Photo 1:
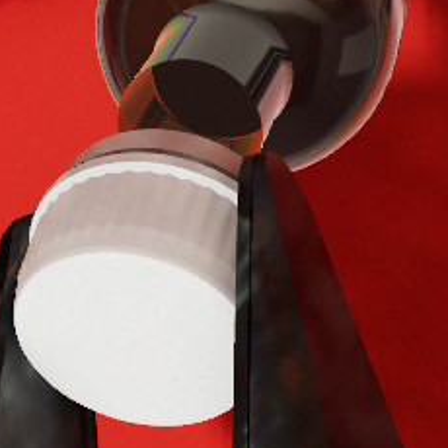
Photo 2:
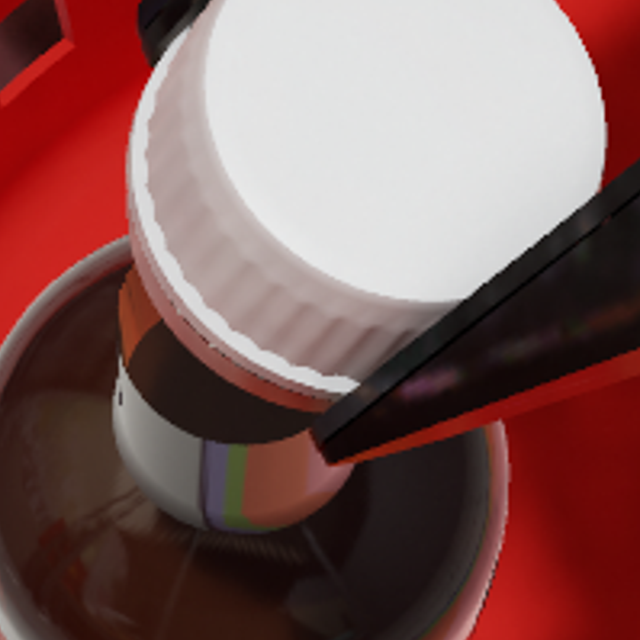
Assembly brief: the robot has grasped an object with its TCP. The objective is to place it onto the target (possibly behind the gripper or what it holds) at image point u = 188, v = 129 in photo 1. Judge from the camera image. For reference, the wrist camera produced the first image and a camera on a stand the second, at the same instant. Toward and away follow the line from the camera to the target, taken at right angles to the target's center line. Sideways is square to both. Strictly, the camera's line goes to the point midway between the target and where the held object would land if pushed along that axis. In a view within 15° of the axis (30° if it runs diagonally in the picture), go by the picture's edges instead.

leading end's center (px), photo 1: [172, 221]
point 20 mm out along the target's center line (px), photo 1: [136, 224]
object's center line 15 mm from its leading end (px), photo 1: [134, 343]
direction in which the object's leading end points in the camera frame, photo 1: [0.23, -0.64, 0.73]
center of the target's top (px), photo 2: [243, 322]
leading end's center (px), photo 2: [320, 226]
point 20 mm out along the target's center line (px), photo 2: [250, 182]
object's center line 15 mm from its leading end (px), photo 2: [407, 106]
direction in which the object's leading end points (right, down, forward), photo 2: [-0.24, 0.30, 0.92]
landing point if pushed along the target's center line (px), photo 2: [312, 305]
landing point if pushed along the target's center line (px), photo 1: [199, 166]
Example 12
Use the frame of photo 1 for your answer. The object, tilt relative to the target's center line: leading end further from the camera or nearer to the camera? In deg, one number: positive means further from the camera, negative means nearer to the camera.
-12
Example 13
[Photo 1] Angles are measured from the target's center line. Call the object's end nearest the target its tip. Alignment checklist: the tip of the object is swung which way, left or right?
left
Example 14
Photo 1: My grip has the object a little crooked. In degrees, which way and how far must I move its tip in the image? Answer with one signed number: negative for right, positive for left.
-7°
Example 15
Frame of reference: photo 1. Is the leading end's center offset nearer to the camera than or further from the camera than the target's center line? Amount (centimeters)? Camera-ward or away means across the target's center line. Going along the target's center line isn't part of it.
further, 0.30 cm
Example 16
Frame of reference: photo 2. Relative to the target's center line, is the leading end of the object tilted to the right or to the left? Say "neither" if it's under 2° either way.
left
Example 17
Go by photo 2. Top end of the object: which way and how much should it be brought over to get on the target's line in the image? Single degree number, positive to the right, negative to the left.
-14°
